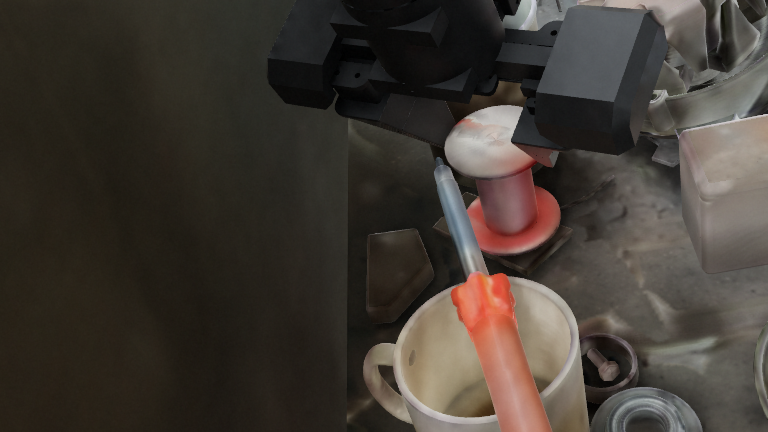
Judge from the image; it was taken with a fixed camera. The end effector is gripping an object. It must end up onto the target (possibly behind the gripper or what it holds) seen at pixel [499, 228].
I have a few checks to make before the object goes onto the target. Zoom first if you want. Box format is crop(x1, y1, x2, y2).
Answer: crop(330, 80, 620, 370)
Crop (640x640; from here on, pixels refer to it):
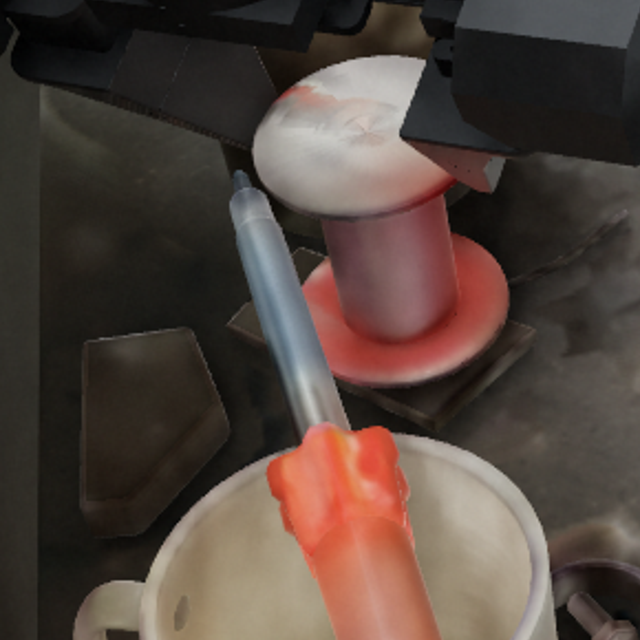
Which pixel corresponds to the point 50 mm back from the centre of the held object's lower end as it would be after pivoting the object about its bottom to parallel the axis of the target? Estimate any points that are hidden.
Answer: [371, 171]
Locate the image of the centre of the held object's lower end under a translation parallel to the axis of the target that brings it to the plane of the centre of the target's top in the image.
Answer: [404, 323]
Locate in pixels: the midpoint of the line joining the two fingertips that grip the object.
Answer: [371, 158]
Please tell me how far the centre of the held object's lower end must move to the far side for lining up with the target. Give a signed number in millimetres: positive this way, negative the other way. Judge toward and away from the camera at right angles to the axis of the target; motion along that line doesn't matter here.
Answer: 1
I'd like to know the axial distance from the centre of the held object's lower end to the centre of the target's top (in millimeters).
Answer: 5 mm
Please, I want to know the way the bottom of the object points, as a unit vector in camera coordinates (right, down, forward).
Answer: [0.24, 0.66, 0.71]
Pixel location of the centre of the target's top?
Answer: [375, 327]
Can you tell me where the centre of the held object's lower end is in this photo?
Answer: [401, 309]
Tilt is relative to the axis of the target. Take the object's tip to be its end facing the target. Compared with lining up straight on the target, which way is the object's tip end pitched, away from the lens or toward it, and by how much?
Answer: Away from the lens, 2°
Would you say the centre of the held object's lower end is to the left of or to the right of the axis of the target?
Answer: Right
